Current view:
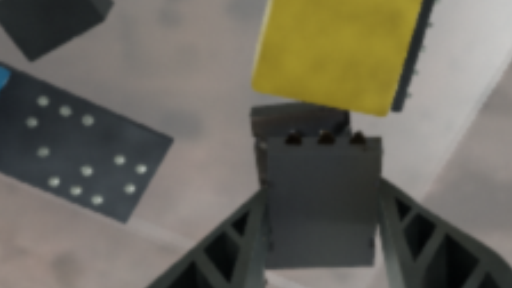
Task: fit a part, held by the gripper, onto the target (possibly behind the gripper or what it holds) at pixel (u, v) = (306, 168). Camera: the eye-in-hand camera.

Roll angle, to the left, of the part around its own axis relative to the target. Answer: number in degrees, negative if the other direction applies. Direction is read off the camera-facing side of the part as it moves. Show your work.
Across its leading end, its midline runs from [267, 196] to [376, 194]
Matched to the target, that would run from [267, 202] to [376, 188]
So it's rolled about 8° to the right
Answer: -8

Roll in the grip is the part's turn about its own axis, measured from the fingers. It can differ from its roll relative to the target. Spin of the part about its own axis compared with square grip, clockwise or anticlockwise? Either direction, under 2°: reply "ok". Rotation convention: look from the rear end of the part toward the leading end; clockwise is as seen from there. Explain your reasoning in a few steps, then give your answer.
Across its leading end, its midline runs from [267, 196] to [376, 194]
Square in the fingers, that would run from [267, 200] to [376, 189]
So it's rolled about 6° clockwise
Answer: Clockwise

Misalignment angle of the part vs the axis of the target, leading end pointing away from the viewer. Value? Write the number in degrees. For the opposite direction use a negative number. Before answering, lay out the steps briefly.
If it were straight, the part would be seen about 30° from end-on
It's seen about 38° from end-on
Its rear end leans 38 - 30 = 8° away from the viewer, so its leading end points toward the viewer
Answer: -8

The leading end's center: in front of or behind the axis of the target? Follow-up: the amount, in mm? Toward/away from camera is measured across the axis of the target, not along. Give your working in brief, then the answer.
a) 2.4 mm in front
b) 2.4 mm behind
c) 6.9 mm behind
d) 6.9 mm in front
Leading end at [322, 195], target at [306, 168]
Gap along the axis ≈ 22.6 mm
Pushed straight on, it lands at [321, 137]
Its miss has a component of 30.7 px toward the viewer
Scale that way ≈ 4.44 px/mm
Offset = 30.7 / 4.44 = 6.9 mm
Answer: d
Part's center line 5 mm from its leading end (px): [323, 213]
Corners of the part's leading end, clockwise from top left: [268, 136], [381, 135], [372, 249], [265, 252]
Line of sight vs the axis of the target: 29°
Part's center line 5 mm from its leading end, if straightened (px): [322, 210]
